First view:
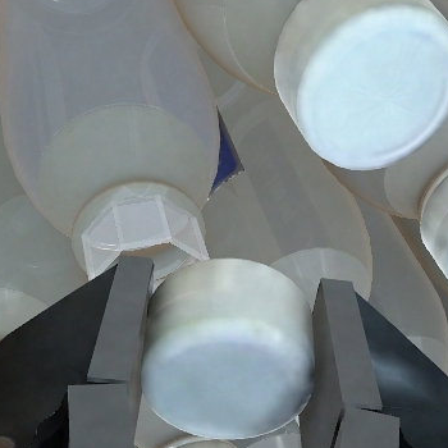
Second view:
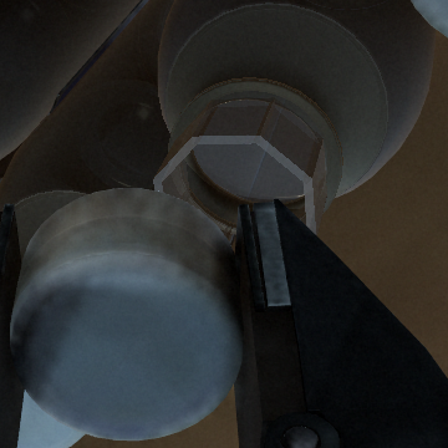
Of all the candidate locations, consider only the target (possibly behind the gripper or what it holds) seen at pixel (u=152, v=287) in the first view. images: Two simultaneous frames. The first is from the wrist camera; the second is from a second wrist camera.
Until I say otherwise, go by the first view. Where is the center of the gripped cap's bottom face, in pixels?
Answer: [229, 321]

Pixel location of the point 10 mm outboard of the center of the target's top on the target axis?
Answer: [160, 320]

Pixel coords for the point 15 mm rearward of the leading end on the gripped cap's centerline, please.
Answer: [227, 378]

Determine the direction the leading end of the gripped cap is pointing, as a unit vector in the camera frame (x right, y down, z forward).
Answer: [0.00, -0.72, 0.69]

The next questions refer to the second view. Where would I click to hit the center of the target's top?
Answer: [234, 208]

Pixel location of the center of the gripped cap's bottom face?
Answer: [130, 281]

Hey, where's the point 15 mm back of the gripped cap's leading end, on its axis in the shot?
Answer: [126, 343]

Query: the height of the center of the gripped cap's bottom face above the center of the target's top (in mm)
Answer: 17 mm

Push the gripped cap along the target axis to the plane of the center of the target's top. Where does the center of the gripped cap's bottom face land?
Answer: [159, 225]

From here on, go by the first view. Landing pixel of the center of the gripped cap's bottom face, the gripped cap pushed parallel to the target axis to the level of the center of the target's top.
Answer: [210, 265]

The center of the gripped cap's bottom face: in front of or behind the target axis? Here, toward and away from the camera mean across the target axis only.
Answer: In front

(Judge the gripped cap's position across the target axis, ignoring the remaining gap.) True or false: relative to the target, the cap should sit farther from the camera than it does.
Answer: True

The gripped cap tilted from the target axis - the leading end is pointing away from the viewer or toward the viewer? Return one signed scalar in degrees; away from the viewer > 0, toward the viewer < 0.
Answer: +4

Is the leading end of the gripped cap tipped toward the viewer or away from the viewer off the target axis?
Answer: Away
